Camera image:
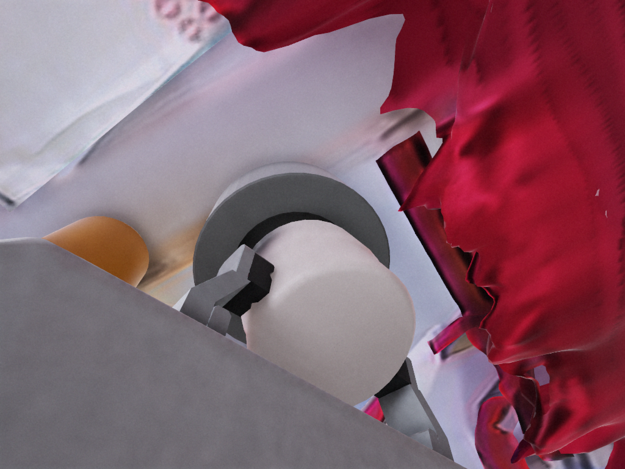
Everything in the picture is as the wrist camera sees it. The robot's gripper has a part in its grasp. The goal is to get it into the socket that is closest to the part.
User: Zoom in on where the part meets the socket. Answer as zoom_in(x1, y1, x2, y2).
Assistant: zoom_in(180, 120, 430, 370)
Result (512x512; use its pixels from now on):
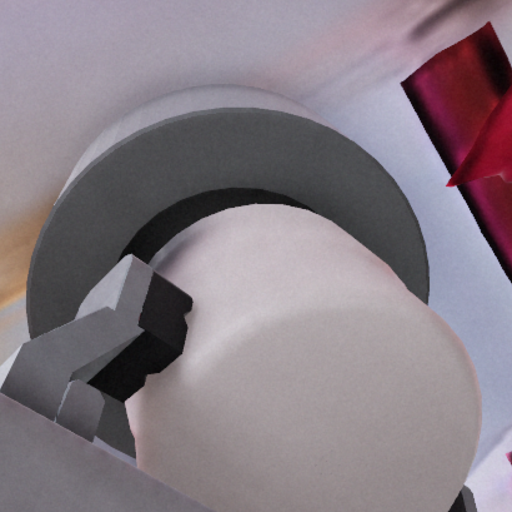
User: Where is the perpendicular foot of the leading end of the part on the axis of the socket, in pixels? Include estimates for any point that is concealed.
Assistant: (244, 343)
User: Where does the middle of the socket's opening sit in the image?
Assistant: (237, 310)
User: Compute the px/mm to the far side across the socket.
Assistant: 3.1
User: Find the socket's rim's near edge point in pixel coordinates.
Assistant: (207, 190)
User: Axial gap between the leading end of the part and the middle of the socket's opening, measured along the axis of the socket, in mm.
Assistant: 19.2 mm
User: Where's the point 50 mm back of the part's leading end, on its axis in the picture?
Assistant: (318, 446)
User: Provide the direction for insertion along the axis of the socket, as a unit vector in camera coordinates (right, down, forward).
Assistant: [-0.15, -0.34, 0.93]
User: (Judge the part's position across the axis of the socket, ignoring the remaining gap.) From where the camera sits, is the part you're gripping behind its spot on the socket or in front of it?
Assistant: In front
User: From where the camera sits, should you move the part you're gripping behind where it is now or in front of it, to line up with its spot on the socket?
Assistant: Behind
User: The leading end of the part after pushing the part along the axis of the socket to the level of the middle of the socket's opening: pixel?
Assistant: (250, 303)
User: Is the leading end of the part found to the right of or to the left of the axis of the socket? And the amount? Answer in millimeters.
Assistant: Right, 4.4 mm
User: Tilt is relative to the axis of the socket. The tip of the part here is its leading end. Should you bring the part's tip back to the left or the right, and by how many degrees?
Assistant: The right, 6°
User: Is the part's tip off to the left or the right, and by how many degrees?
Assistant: The left, 6°
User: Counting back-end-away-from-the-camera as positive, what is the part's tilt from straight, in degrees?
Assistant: -2 degrees
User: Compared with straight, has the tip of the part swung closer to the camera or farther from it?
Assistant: farther
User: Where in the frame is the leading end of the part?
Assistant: (259, 335)
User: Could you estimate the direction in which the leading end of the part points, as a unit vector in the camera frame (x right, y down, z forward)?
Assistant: [-0.24, -0.28, 0.93]
